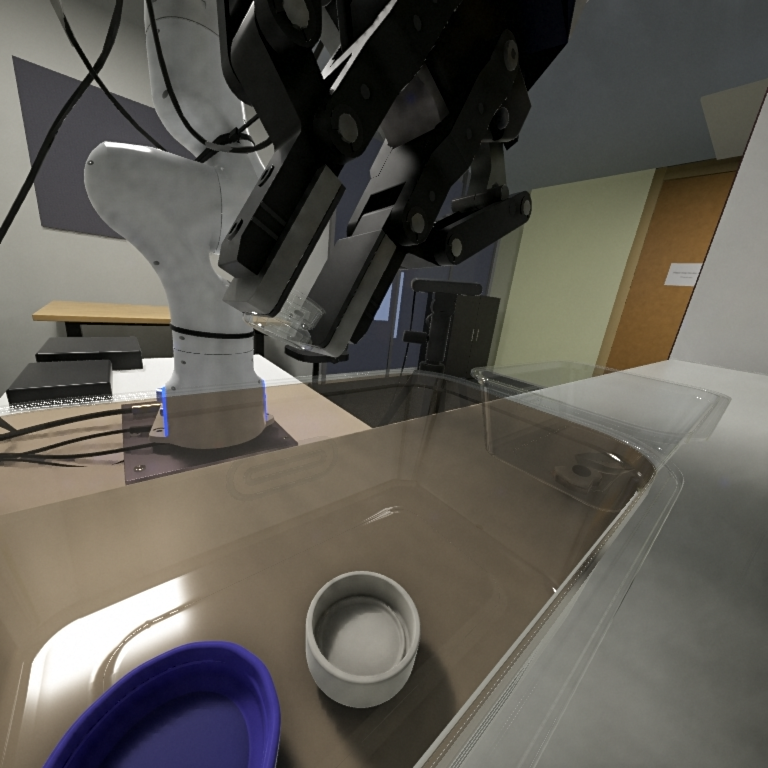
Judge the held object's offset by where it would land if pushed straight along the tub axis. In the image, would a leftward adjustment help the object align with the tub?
No
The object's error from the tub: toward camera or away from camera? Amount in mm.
Away from camera, 15.1 mm.
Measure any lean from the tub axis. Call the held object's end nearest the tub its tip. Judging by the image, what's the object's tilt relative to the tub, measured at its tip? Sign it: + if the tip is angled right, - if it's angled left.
-21.6°
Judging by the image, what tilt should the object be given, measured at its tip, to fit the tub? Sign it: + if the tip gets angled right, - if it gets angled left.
21.6°
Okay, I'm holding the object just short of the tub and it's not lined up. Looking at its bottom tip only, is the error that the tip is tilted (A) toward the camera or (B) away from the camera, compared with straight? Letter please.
A
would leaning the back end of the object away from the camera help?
no
